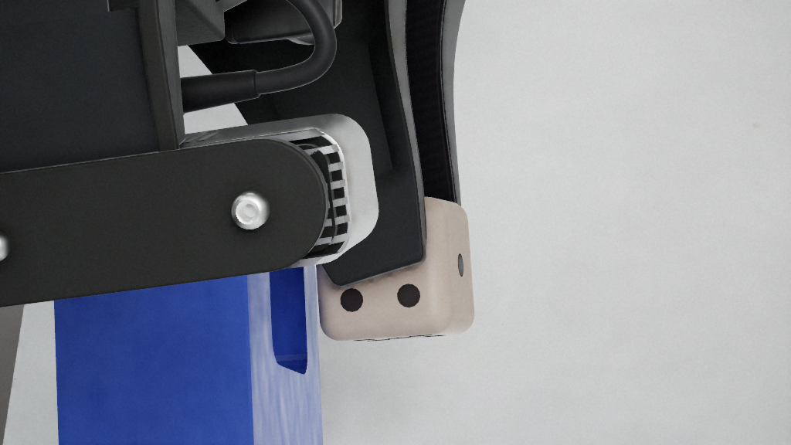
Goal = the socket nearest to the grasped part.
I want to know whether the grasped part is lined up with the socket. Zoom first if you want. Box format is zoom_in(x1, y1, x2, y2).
zoom_in(150, 45, 550, 445)
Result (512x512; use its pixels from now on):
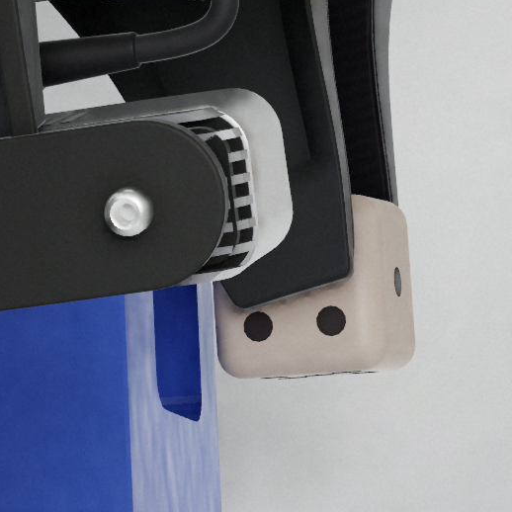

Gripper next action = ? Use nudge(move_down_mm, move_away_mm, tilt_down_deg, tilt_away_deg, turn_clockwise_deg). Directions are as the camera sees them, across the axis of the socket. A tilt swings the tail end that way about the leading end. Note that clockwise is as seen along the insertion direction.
nudge(2.8, 1.3, 0, 3, 5)

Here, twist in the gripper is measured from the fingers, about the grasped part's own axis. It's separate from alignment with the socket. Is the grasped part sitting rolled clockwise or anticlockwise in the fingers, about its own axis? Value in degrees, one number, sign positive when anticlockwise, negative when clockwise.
2

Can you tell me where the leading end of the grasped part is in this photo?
[229, 295]

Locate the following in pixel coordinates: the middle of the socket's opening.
[176, 315]

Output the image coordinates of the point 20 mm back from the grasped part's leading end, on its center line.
[340, 286]

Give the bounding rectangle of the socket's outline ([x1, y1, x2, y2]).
[148, 201, 203, 424]

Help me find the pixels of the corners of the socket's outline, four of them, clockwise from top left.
[148, 201], [194, 229], [203, 424], [157, 406]

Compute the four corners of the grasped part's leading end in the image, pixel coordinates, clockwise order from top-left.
[203, 213], [244, 220], [255, 374], [214, 373]

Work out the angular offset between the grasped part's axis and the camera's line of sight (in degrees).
75

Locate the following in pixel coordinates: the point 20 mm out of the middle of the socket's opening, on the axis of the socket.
[288, 307]

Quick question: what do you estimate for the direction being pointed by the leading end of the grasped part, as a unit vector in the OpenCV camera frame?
[-0.97, 0.08, 0.24]

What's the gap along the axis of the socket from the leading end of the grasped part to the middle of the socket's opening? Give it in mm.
10.0 mm

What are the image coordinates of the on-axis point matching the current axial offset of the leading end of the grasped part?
[232, 311]

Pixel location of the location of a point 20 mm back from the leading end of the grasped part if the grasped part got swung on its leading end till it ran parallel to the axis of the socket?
[342, 286]

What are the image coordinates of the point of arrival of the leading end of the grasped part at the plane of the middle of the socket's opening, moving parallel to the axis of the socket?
[173, 299]
